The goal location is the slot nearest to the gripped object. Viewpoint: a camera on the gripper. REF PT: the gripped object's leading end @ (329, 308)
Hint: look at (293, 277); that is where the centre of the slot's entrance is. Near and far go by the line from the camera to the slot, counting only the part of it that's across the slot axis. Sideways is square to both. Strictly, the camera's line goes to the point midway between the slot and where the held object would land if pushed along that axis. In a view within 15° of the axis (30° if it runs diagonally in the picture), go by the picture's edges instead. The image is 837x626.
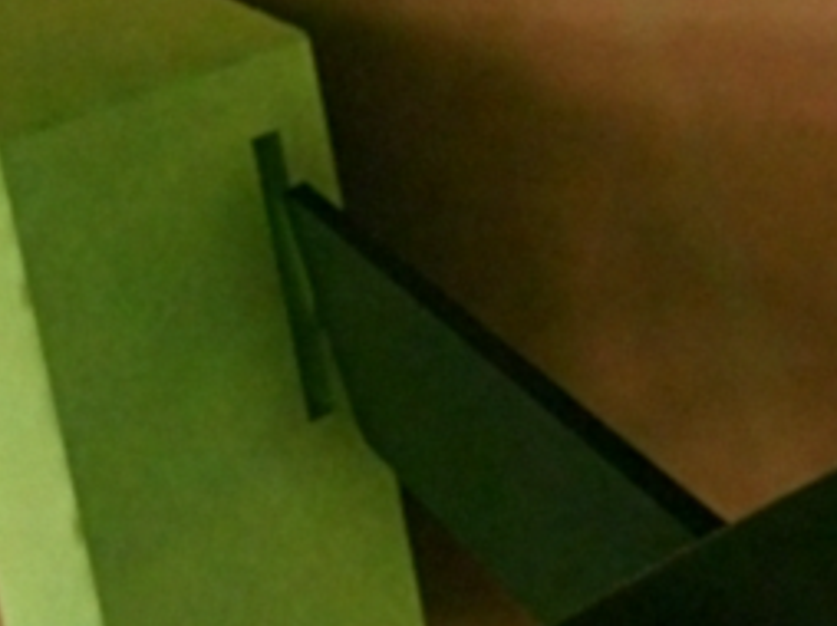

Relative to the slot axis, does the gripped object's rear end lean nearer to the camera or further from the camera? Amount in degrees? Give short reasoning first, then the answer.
Leading end at (329, 308)
30 mm back along its center line: (503, 470)
If it were straight, that would be at (523, 444)
The difference has a component of 2.7 px nearer to the camera
At about 11.12 px/mm, that's 2.7 / 11.12 = 0.2 mm
Its rear end leans asin(0.2 / 30) = 0° that way
=> 0°

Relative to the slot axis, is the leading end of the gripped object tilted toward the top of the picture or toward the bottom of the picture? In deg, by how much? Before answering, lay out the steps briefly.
Leading end at (329, 308)
30 mm back along its center line: (503, 470)
If it were straight, that would be at (523, 444)
The difference has a component of 32.0 px toward the bottom of the picture
At about 14.12 px/mm, that's 32.0 / 14.12 = 2.3 mm
Its rear end leans asin(2.3 / 30) = 4° that way, so its leading end points toward the top of the picture
=> 4° up

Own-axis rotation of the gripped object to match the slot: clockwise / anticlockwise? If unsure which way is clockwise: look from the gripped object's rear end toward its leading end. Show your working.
Across its leading end, its midline runs from (319, 314) to (339, 303)
Matched to the slot, that would run from (318, 312) to (339, 305)
So it's rolled about 8° anticlockwise
=> Clockwise

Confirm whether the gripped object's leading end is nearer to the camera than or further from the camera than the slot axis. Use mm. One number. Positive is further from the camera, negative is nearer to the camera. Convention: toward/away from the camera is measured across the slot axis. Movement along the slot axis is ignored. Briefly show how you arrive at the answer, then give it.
Leading end at (329, 308), slot at (293, 277)
Gap along the axis ≈ 2.2 mm
Pushed straight in, it lands at (317, 300)
Its miss has a component of 32.4 px further from the camera
Scale that way ≈ 9.85 px/mm
Offset = 32.4 / 9.85 = 3.3 mm
=> +3.3
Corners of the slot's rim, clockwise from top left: (251, 139), (278, 129), (335, 412), (309, 423)
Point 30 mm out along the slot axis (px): (480, 406)
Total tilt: 4°
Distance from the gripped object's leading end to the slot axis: 3.3 mm
